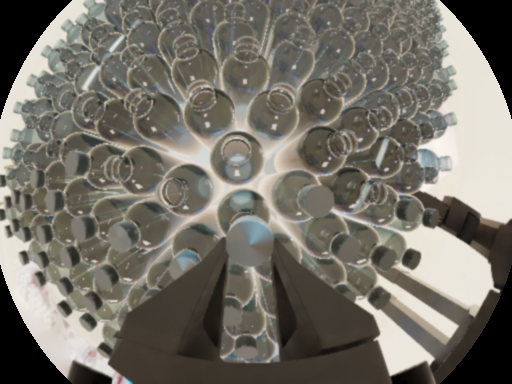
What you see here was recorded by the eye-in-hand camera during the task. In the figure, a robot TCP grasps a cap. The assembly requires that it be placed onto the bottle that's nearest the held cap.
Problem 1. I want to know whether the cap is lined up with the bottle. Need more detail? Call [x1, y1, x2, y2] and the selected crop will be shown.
[220, 200, 320, 300]
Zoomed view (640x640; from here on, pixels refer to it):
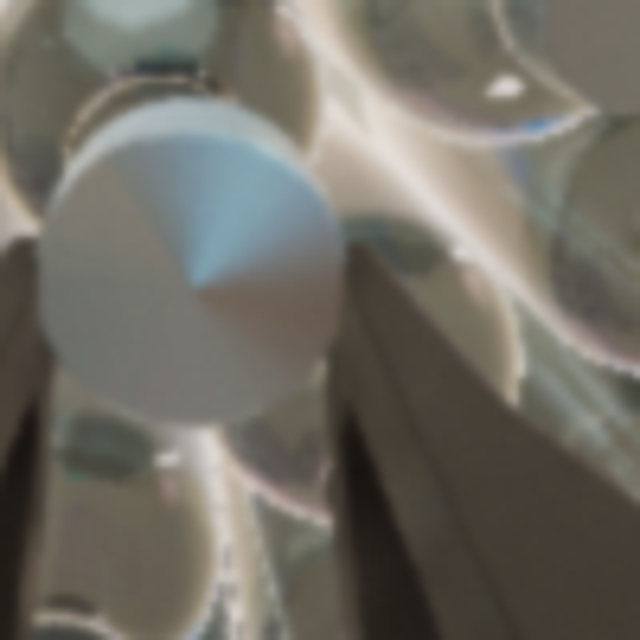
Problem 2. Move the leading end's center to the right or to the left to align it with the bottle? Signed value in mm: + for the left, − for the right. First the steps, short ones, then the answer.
Leading end at [190, 234], bottle at [160, 185]
Gap along the axis ≈ 32.1 mm
Pushed straight on, it lands at [176, 159]
Its miss has a component of 16.3 px to the right
Scale that way ≈ 7.83 px/mm
Offset = 16.3 / 7.83 = 2.1 mm
Final answer: 2.1
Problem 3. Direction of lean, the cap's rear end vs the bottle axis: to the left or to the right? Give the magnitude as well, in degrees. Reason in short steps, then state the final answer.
Leading end at [190, 234]
10 mm back along its center line: [190, 264]
If it were straight, that would be at [196, 266]
The difference has a component of 6.1 px to the left
At about 10.8 px/mm, that's 6.1 / 10.8 = 0.6 mm
Its rear end leans asin(0.6 / 10) = 3° that way, so its leading end points to the right
Final answer: left, 3°
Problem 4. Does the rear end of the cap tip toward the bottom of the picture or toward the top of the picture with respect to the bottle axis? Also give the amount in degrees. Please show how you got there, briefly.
Leading end at [190, 234]
10 mm back along its center line: [190, 264]
If it were straight, that would be at [196, 266]
The difference has a component of 1.8 px toward the top of the picture
At about 10.12 px/mm, that's 1.8 / 10.12 = 0.2 mm
Its rear end leans asin(0.2 / 10) = 1° that way, so its leading end points toward the bottom of the picture
Final answer: up, 1°
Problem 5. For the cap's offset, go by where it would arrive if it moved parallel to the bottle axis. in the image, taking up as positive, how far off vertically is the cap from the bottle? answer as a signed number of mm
+3.4 mm
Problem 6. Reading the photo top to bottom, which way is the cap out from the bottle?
Toward the top
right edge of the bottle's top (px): [256, 183]
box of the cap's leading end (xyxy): [53, 99, 328, 360]
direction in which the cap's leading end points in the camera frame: [-0.03, -0.04, 1.00]
